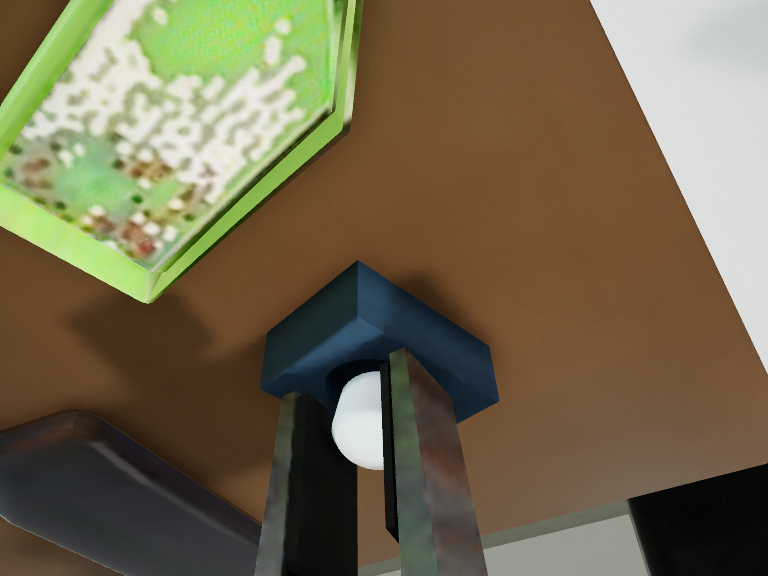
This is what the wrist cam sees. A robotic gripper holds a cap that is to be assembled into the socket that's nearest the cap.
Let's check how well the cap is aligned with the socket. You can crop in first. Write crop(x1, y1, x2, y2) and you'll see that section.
crop(300, 280, 520, 500)
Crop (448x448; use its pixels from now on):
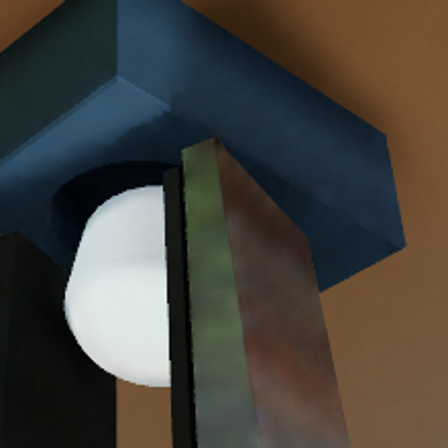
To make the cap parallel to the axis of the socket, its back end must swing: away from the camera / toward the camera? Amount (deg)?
Away, 16°
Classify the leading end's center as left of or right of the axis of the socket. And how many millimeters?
Right, 3.5 mm
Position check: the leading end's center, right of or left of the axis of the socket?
Right
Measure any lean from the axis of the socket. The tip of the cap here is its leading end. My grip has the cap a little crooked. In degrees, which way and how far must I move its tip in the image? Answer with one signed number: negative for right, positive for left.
9°
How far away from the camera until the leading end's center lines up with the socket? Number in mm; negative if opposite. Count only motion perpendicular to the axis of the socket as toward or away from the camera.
0.3
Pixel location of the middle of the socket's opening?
(139, 216)
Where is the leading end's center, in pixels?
(167, 255)
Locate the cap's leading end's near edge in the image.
(170, 186)
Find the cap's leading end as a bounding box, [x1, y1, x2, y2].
[82, 186, 253, 320]
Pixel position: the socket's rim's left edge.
(46, 219)
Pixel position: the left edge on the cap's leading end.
(81, 248)
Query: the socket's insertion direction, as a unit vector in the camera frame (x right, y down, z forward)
[-0.03, -0.72, 0.69]
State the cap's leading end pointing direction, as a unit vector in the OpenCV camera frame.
[0.13, -0.50, 0.86]
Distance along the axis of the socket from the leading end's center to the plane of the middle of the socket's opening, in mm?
6.2 mm
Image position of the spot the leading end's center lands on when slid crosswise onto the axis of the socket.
(139, 257)
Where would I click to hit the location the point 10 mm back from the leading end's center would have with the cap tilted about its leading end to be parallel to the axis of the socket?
(169, 326)
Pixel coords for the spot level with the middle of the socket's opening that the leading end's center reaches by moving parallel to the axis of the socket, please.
(165, 214)
